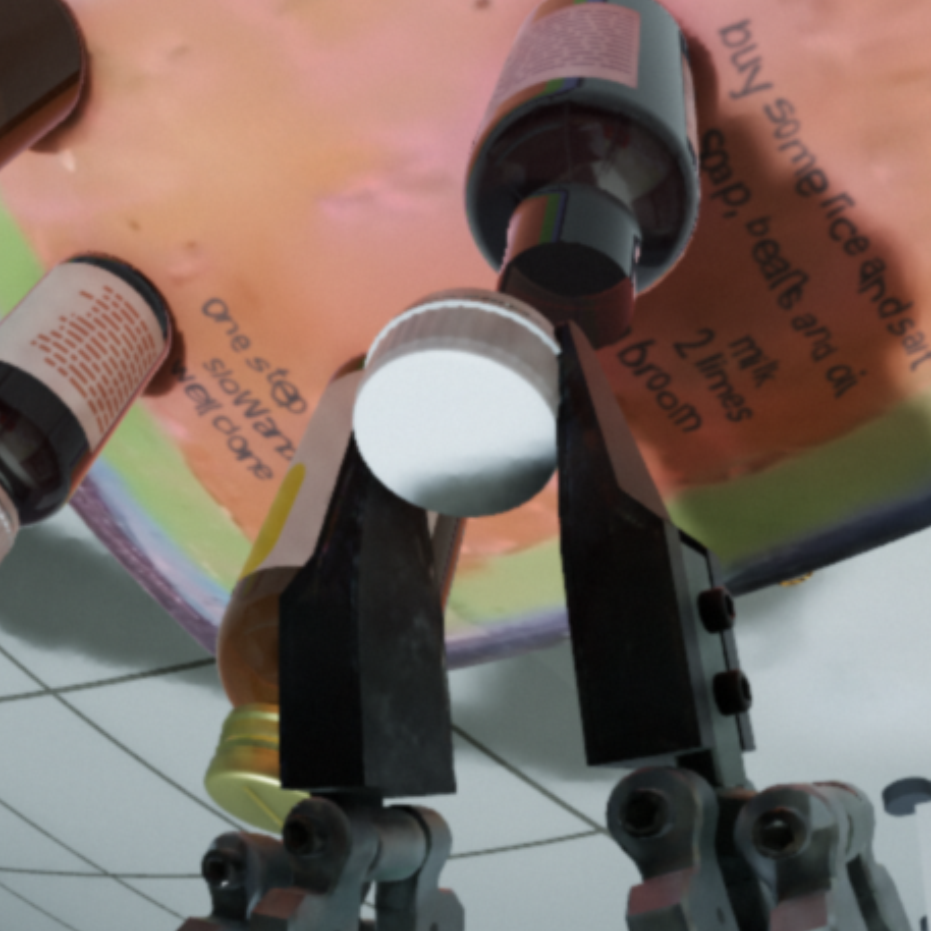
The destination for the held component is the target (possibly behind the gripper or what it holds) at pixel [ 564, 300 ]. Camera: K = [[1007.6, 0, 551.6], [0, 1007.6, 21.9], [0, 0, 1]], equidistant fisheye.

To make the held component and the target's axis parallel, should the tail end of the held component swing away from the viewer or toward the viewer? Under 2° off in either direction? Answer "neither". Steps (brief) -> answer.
Leading end at (476,372)
10 mm back along its center line: (463,411)
If it were straight, that would be at (464,418)
The difference has a component of 6.2 px toward the viewer
At about 5.52 px/mm, that's 6.2 / 5.52 = 1.1 mm
Its tail end leans asin(1.1 / 10) = 6° that way, so its leading end points away from the viewer
Final answer: away

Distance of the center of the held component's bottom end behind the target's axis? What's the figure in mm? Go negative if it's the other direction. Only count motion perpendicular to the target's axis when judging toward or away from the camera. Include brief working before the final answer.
Leading end at (476,372), target at (564,300)
Gap along the axis ≈ 13.6 mm
Pushed straight on, it lands at (491,316)
Its miss has a component of 31.1 px away from the viewer
Scale that way ≈ 5.39 px/mm
Offset = 31.1 / 5.39 = 5.8 mm
Final answer: 5.8
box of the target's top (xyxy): [495, 241, 634, 355]
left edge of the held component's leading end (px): (380,348)
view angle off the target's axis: 35°
